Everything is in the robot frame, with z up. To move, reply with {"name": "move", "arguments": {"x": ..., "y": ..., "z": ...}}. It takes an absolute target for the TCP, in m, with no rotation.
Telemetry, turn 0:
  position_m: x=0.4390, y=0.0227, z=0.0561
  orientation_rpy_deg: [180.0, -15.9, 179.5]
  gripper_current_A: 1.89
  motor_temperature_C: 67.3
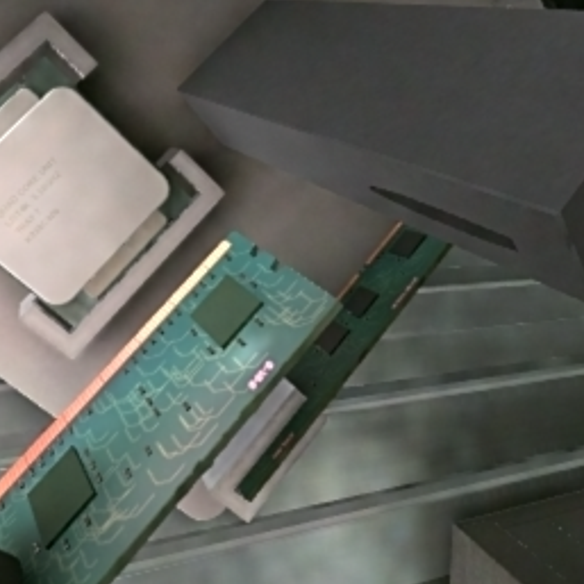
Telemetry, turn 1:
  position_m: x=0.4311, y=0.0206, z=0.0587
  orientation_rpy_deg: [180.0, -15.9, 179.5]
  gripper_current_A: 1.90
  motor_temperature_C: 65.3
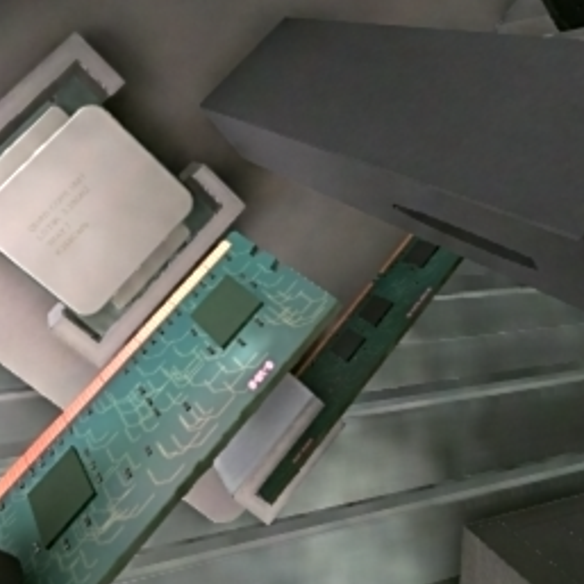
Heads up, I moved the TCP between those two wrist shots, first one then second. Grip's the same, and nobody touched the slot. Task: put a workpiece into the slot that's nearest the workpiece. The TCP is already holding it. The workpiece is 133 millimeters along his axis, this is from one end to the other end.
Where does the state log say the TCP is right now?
x=0.4311, y=0.0206, z=0.0587
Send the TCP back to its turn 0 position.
{"name": "move", "arguments": {"x": 0.4390, "y": 0.0227, "z": 0.0561}}
